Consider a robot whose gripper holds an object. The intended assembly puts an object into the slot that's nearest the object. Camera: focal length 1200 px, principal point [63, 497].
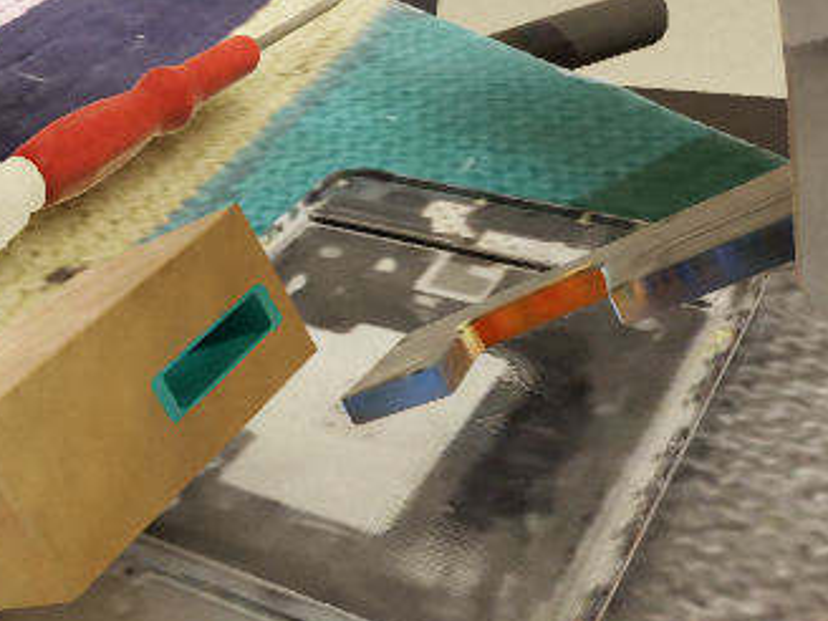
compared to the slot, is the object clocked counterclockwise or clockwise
clockwise
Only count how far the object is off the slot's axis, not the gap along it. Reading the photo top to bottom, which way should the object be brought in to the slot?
Toward the top
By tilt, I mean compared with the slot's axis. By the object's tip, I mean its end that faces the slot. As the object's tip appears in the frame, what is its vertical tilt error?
Tip tilted down
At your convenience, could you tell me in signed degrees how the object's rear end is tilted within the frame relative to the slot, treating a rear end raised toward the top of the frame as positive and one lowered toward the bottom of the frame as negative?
+7°
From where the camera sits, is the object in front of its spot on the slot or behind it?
in front
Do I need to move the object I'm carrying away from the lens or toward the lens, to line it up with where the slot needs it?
I need to move it away from the lens.
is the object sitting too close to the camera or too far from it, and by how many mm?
too close to the camera, 5.1 mm
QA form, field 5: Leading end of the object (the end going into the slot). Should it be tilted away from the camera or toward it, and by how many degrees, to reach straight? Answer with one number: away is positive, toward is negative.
10°
